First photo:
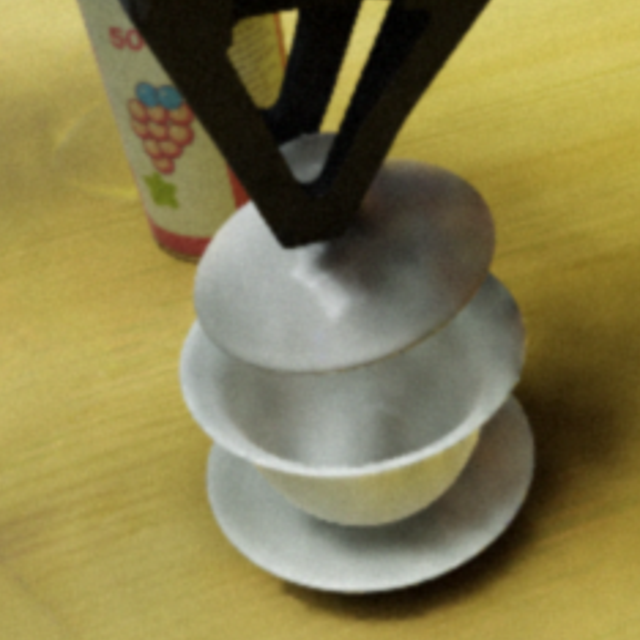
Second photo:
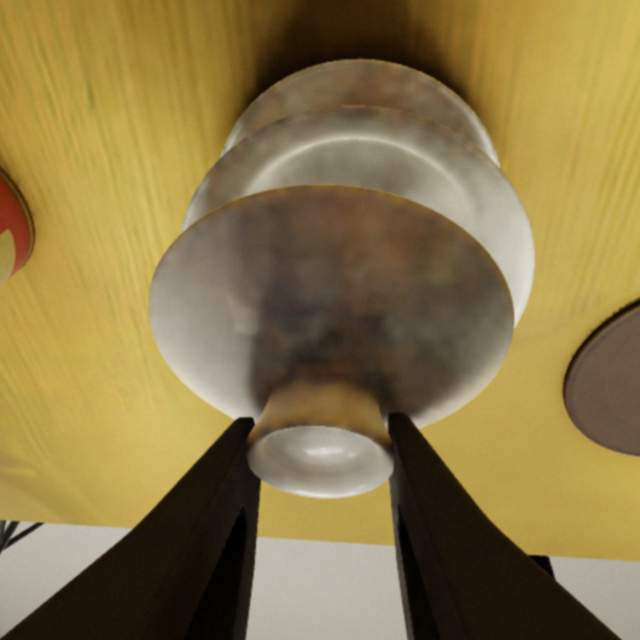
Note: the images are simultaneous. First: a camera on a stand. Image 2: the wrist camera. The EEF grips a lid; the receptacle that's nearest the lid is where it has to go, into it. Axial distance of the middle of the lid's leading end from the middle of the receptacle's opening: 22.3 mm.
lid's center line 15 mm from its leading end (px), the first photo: (326, 212)
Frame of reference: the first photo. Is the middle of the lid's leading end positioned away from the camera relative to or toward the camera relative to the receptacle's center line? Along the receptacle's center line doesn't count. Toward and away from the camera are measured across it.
away
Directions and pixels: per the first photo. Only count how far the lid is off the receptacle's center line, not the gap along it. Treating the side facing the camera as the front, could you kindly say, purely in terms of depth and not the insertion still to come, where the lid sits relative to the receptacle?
Behind it
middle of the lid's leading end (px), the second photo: (328, 336)
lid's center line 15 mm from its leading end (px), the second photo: (324, 396)
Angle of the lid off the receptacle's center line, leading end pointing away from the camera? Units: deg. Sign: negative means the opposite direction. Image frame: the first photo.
3
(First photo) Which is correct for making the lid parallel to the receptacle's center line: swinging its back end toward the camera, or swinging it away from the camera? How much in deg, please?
3° away
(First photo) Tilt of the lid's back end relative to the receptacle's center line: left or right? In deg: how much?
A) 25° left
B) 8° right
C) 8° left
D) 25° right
C
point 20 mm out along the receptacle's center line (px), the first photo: (341, 280)
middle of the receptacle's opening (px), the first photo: (351, 342)
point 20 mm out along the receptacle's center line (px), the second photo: (349, 337)
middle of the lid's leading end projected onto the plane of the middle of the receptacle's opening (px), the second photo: (334, 278)
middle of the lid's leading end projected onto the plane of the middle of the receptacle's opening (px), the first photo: (353, 329)
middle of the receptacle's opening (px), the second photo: (352, 285)
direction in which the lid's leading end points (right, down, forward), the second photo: [0.06, -0.66, 0.75]
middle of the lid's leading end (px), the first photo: (342, 260)
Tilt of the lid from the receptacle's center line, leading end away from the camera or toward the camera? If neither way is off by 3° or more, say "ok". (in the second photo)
toward
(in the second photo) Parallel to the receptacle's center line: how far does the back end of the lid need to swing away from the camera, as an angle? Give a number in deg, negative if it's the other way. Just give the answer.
-8
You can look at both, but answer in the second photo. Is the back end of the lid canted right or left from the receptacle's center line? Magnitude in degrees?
2° right
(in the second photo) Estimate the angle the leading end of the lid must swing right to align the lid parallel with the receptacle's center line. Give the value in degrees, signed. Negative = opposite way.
2
